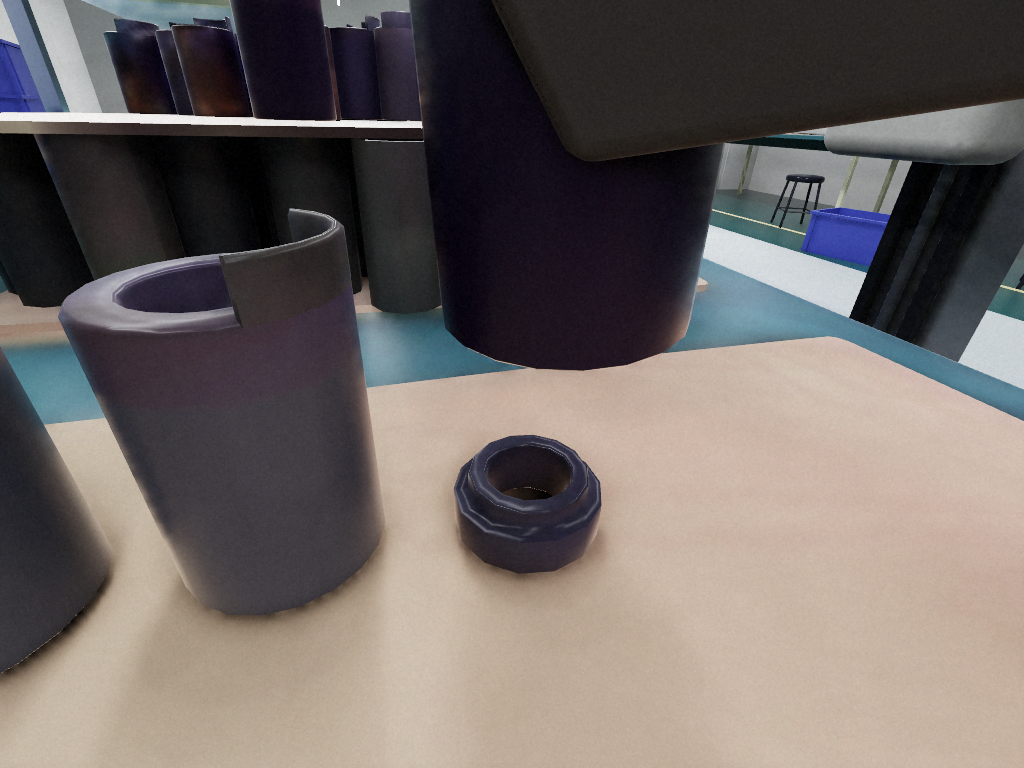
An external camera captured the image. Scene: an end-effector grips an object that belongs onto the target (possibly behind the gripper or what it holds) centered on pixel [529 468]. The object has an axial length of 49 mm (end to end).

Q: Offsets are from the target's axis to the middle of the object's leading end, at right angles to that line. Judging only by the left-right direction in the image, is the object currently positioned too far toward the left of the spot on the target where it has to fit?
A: No
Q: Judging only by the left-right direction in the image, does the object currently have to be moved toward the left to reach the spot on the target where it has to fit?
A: Yes
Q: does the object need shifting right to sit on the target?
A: no
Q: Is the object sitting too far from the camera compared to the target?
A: No
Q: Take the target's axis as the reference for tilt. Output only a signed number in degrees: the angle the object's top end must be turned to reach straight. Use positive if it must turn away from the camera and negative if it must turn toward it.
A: 3
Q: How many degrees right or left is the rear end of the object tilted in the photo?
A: 2° left.
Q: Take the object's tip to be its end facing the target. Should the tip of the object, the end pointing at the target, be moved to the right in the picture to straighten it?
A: No
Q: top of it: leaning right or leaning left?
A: left
